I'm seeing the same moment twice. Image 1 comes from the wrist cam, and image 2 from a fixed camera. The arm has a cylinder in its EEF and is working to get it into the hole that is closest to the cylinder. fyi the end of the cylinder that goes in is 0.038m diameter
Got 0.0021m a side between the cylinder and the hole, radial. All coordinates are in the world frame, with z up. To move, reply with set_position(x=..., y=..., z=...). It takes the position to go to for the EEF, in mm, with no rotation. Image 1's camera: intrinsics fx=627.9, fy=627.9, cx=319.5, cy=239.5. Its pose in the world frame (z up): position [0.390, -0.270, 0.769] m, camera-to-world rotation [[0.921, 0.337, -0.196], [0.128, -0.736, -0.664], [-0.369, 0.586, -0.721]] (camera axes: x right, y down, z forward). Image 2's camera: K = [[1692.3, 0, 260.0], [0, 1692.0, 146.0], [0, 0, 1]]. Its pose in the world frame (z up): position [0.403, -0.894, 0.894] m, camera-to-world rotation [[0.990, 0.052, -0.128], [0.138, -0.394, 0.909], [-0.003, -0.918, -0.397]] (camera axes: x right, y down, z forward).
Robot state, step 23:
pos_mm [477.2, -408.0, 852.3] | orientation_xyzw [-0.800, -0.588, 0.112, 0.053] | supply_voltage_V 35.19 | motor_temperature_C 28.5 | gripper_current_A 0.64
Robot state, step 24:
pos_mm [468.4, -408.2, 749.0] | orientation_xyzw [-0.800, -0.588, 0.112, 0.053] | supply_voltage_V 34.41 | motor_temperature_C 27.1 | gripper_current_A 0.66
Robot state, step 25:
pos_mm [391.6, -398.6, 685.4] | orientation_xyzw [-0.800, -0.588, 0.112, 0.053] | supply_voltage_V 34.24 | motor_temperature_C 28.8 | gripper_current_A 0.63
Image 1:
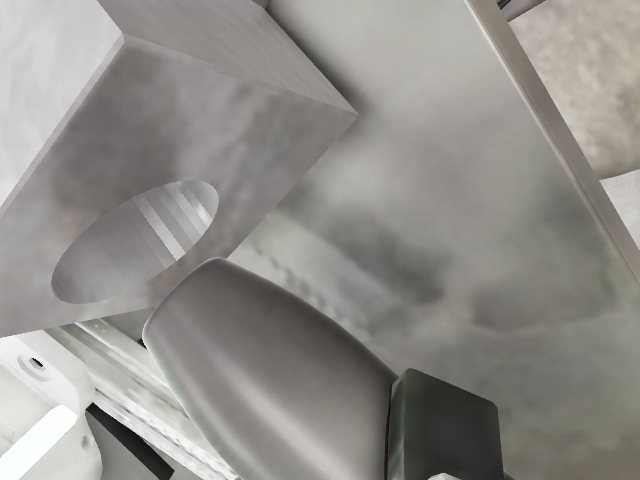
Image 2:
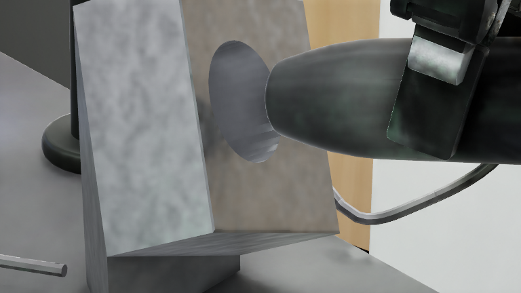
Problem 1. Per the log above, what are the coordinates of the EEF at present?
[391.6, -398.6, 685.4]
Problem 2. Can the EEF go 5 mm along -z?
set_position(x=391.6, y=-398.6, z=680.4)
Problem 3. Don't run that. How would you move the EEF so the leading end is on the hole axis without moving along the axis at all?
set_position(x=391.5, y=-396.9, z=686.8)
